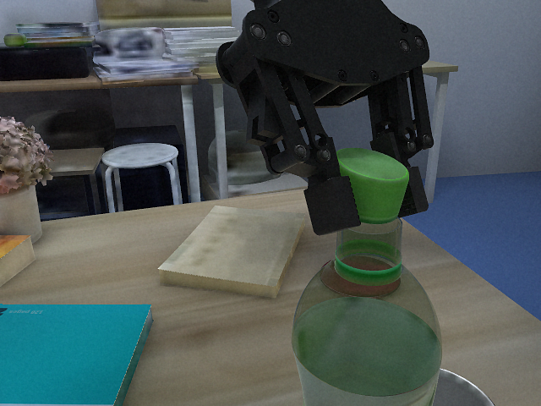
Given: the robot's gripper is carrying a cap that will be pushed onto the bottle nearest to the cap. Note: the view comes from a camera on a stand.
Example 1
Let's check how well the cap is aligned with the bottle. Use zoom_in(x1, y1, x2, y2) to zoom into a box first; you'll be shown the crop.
zoom_in(310, 160, 440, 290)
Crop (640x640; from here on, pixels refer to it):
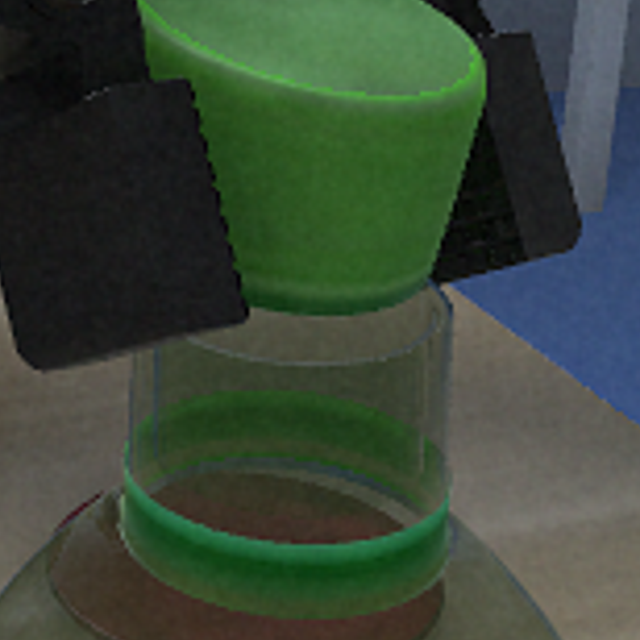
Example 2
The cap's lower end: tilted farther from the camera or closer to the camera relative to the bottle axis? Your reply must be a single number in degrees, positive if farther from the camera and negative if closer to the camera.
4
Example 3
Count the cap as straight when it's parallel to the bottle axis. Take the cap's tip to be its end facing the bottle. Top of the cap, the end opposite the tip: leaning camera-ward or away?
Camera-ward
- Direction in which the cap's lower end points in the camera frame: [-0.18, 0.86, 0.48]
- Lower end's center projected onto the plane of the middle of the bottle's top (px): (240, 279)
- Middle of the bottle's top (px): (292, 301)
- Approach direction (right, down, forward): [0.01, 0.92, 0.38]
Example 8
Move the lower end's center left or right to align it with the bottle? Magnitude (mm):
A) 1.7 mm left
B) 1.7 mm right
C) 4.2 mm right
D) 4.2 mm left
C
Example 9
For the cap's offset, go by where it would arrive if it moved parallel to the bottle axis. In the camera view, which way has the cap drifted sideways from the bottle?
To the left
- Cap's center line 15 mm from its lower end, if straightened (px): (256, 36)
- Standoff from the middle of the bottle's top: 5.7 mm
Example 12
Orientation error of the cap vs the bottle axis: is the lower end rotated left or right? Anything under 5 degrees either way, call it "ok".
Left
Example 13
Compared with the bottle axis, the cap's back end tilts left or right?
Right
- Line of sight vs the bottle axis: 66 degrees
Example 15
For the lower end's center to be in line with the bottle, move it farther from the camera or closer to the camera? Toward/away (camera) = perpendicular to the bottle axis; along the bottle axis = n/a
Closer
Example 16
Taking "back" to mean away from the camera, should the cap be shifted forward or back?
forward
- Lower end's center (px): (244, 214)
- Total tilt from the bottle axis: 13 degrees
